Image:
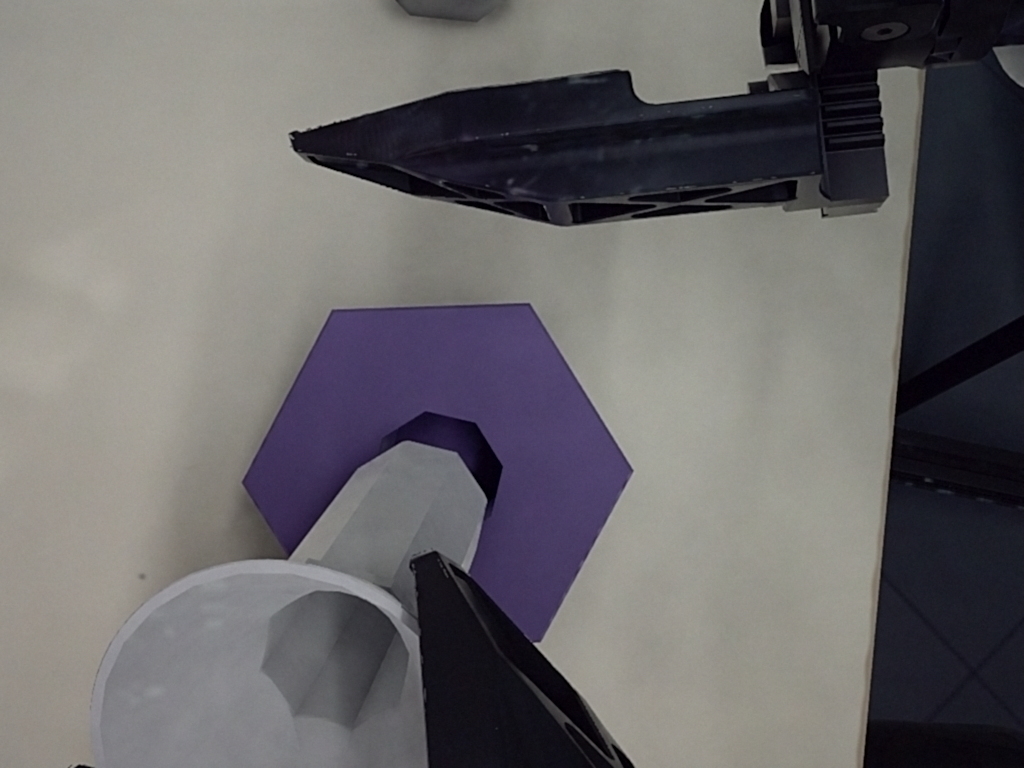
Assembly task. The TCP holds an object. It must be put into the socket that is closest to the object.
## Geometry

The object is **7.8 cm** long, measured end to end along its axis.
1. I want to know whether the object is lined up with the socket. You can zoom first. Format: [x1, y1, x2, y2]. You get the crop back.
[180, 210, 680, 710]
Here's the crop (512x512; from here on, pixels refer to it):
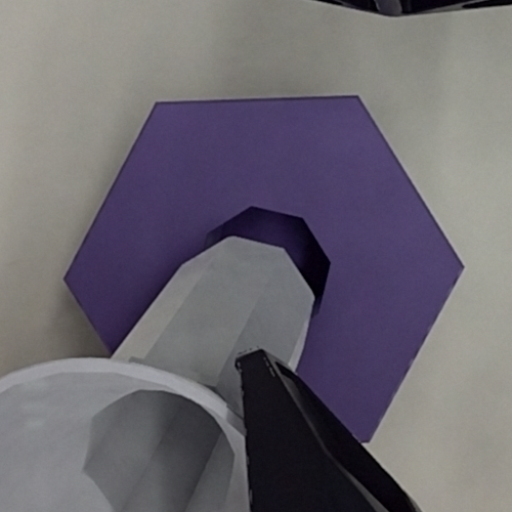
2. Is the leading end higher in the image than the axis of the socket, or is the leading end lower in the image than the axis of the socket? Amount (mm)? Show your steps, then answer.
Leading end at (247, 298), socket at (262, 273)
Gap along the axis ≈ 17.7 mm
Pushed straight in, it lands at (257, 284)
Its miss has a component of 10.8 px toward the bottom of the picture
Scale that way ≈ 5.43 px/mm
Offset = 10.8 / 5.43 = 2.0 mm
Answer: Lower, 2.0 mm
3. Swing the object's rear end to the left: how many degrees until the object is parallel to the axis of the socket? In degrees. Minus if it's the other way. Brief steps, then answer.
Leading end at (247, 298)
50 mm back along its center line: (173, 433)
If it were straight, that would be at (206, 357)
The difference has a component of 34.8 px to the left
At about 7.88 px/mm, that's 34.8 / 7.88 = 4.4 mm
Its rear end leans asin(4.4 / 50) = 5° that way, so its leading end points to the right
Answer: -5
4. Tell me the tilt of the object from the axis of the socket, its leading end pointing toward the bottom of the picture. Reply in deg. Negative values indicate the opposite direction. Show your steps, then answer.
Leading end at (247, 298)
50 mm back along its center line: (173, 433)
If it were straight, that would be at (206, 357)
The difference has a component of 77.8 px toward the bottom of the picture
At about 7.83 px/mm, that's 77.8 / 7.83 = 9.9 mm
Its rear end leans asin(9.9 / 50) = 11° that way, so its leading end points toward the top of the picture
Answer: -11
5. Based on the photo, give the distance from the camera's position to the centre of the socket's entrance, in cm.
21.6 cm
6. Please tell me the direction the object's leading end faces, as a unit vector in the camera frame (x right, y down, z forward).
[0.11, -0.24, 0.96]
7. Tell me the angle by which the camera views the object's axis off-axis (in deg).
23°
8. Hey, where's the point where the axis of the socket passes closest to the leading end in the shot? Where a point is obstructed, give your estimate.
(253, 286)
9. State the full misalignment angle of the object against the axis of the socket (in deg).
13°
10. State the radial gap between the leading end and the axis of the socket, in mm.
2.2 mm
